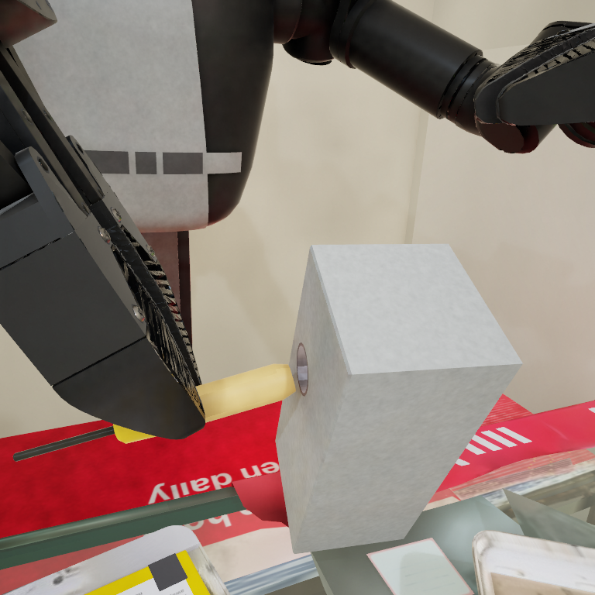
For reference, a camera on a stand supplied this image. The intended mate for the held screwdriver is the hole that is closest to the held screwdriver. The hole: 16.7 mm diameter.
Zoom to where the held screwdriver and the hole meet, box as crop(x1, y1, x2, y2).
crop(180, 290, 340, 450)
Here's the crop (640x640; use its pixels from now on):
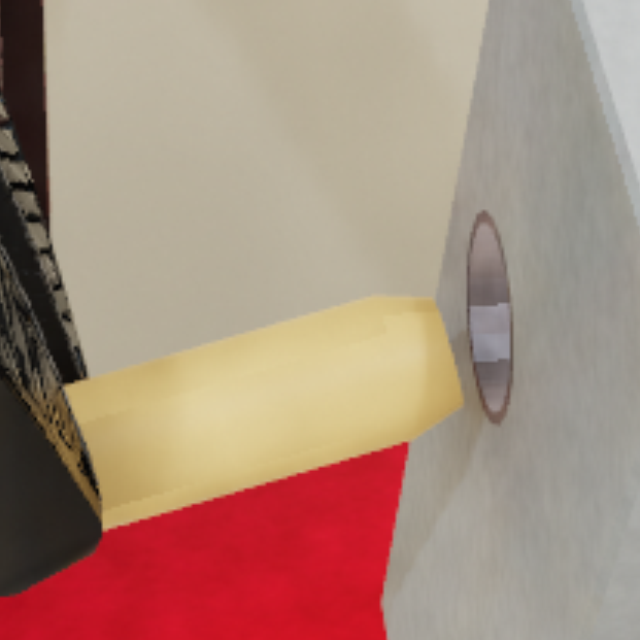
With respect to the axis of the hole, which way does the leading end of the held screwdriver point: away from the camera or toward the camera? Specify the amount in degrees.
Toward, 7°
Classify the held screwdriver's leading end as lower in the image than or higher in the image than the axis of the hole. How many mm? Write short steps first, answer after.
Leading end at (447, 351), hole at (488, 317)
Gap along the axis ≈ 3.8 mm
Pushed straight in, it lands at (488, 348)
Its miss has a component of 31.2 px down in the image
Scale that way ≈ 11.31 px/mm
Offset = 31.2 / 11.31 = 2.8 mm
Answer: Lower, 2.8 mm
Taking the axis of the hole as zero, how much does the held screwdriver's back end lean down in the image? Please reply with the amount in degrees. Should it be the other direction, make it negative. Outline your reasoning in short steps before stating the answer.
Leading end at (447, 351)
30 mm back along its center line: (117, 447)
If it were straight, that would be at (105, 372)
The difference has a component of 76.0 px down in the image
At about 11.72 px/mm, that's 76.0 / 11.72 = 6.5 mm
Its back end leans asin(6.5 / 30) = 13° that way, so its leading end points up in the image
Answer: 13
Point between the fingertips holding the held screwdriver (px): (55, 518)
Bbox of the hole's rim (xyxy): [469, 223, 510, 411]
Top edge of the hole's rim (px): (483, 222)
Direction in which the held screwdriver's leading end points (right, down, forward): [0.96, -0.26, 0.13]
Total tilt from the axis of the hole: 14°
